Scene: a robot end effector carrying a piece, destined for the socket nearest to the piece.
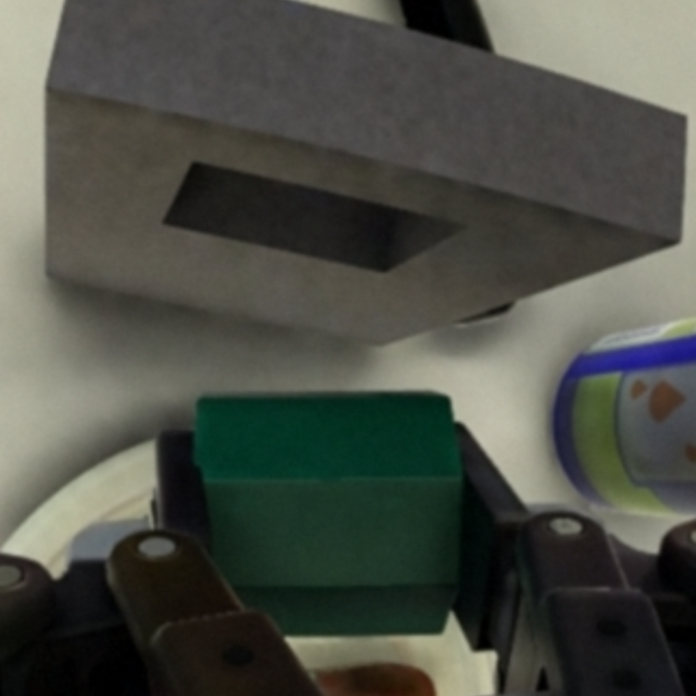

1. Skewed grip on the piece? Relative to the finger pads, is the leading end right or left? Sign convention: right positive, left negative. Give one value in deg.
0.7
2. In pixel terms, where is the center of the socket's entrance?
(301, 224)
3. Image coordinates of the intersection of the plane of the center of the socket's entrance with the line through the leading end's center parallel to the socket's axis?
(345, 247)
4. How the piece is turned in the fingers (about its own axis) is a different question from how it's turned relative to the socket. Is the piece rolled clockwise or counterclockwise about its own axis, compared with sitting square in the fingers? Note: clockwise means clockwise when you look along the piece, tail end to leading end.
Counterclockwise
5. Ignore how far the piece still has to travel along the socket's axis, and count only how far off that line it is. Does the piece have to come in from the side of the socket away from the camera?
Yes
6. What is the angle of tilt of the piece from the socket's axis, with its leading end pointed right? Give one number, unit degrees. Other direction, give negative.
-10.3
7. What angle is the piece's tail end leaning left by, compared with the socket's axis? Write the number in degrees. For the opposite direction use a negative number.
-10.3
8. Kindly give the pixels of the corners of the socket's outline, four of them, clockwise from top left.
(192, 160), (470, 225), (384, 273), (160, 224)
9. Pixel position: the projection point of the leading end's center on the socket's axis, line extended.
(275, 378)
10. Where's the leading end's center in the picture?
(321, 393)
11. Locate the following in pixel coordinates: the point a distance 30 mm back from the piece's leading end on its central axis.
(319, 575)
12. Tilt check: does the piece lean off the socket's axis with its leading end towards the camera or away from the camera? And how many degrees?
Towards, 9.4 degrees
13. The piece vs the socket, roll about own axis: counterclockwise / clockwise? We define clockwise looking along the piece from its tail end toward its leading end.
Counterclockwise
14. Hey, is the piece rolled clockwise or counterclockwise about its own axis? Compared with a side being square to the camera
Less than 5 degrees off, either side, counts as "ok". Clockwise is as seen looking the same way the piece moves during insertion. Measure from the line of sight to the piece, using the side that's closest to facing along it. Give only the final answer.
ok
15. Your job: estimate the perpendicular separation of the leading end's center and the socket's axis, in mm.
12.5 mm
